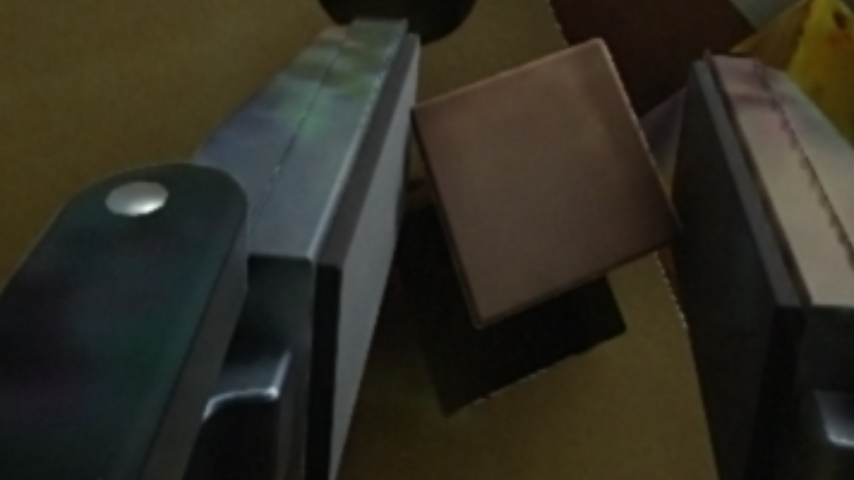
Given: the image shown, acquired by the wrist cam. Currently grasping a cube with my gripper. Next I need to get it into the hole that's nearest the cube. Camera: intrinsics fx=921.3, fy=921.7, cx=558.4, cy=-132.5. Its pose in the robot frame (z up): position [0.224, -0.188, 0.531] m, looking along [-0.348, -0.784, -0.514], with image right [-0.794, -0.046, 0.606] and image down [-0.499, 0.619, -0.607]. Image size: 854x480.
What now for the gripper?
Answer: Tilt the cube's rear end 13 degrees right and 8 degrees up in the image, pivoting on its leading end. Shift the cube 1.8 mm left and 6.3 mm down in the image. Then guide it straight in.
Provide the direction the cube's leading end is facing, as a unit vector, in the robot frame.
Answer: [-0.46, -0.41, -0.78]
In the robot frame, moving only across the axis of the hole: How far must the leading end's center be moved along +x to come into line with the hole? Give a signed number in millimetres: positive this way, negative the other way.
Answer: 0.3
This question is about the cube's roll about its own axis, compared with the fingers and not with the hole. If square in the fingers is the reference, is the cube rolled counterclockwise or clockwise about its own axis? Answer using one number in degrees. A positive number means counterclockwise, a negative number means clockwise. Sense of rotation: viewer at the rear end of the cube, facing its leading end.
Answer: 26
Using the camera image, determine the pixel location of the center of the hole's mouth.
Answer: [503, 267]
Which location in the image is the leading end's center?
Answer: [530, 199]
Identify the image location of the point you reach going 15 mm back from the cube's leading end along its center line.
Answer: [540, 178]
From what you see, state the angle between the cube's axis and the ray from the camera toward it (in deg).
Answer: 8 degrees
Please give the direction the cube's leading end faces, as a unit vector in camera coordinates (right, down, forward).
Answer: [-0.09, 0.45, 0.89]
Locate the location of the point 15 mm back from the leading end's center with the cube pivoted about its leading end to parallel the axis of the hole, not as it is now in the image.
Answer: [576, 158]
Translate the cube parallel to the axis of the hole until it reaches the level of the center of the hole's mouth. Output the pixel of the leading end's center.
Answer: [520, 208]
